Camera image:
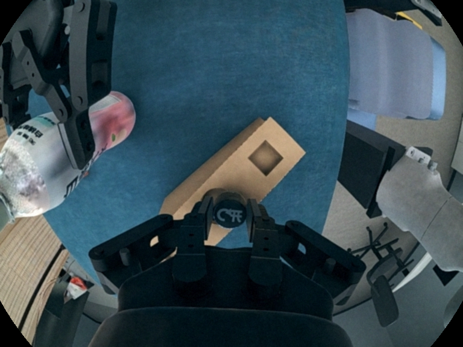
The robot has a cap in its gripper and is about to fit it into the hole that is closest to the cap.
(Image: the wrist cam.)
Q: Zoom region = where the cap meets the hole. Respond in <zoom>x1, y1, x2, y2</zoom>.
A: <zoom>170, 150, 280, 260</zoom>
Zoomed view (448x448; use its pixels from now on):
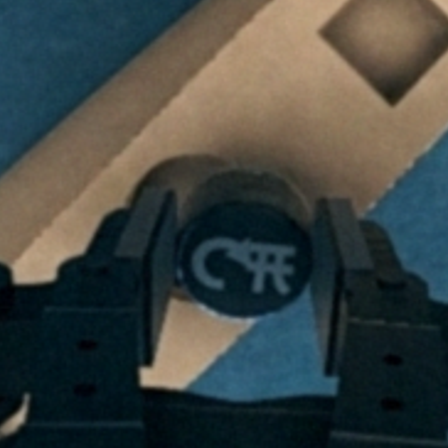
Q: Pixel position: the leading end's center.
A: [244, 225]
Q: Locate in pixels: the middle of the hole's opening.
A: [196, 229]
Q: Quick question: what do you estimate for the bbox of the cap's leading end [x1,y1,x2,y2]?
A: [178, 164, 311, 282]
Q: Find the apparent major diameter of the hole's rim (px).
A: 153
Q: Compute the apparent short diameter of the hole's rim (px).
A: 148
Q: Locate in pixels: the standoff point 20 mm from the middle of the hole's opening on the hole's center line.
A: [190, 245]
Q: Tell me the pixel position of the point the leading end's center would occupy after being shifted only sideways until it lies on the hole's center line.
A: [195, 233]
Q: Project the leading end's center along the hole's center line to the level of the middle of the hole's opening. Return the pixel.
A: [244, 222]
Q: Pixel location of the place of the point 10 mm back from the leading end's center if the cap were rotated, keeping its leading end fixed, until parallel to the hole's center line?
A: [244, 233]
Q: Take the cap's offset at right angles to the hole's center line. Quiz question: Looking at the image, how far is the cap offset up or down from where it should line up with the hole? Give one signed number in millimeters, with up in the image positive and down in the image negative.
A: +1.8 mm
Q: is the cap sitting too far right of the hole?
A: yes
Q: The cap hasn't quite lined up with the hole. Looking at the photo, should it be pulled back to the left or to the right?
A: It should be pulled back to the left.
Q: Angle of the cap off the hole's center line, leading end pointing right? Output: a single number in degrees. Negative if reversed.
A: 1
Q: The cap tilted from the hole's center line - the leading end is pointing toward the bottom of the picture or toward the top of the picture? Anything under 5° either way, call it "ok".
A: Up
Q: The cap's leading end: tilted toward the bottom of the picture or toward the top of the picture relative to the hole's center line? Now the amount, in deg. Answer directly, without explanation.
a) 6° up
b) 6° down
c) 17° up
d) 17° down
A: c
